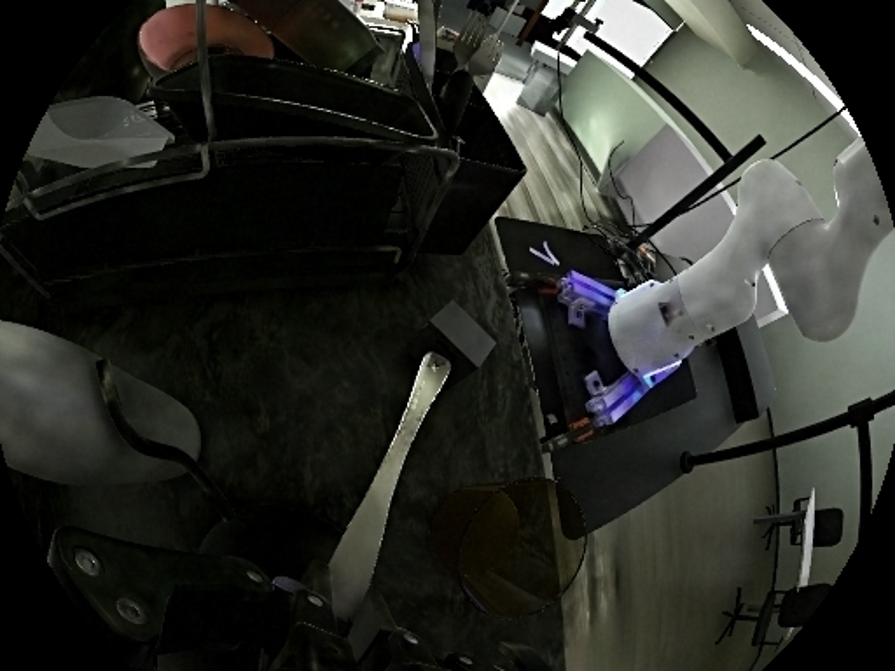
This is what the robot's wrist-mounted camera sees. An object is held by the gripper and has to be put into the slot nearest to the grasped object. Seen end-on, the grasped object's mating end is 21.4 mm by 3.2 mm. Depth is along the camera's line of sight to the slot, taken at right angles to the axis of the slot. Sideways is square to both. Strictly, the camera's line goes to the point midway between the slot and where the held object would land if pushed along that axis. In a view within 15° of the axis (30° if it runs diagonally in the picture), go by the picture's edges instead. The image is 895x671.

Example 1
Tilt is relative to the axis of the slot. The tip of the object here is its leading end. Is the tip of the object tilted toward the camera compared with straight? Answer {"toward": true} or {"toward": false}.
{"toward": false}

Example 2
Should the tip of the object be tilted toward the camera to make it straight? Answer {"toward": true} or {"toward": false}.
{"toward": true}

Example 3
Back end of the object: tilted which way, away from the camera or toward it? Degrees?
Toward the camera, 12°

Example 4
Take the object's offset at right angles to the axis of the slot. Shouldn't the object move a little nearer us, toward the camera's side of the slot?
No

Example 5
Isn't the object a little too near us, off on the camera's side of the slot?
Yes

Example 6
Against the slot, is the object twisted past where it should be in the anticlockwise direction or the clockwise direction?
anticlockwise

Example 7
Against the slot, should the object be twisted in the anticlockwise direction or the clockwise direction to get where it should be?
clockwise

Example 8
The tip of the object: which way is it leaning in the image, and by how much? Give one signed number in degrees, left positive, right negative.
11°

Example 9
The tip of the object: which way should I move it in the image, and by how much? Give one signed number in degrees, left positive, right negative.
-11°
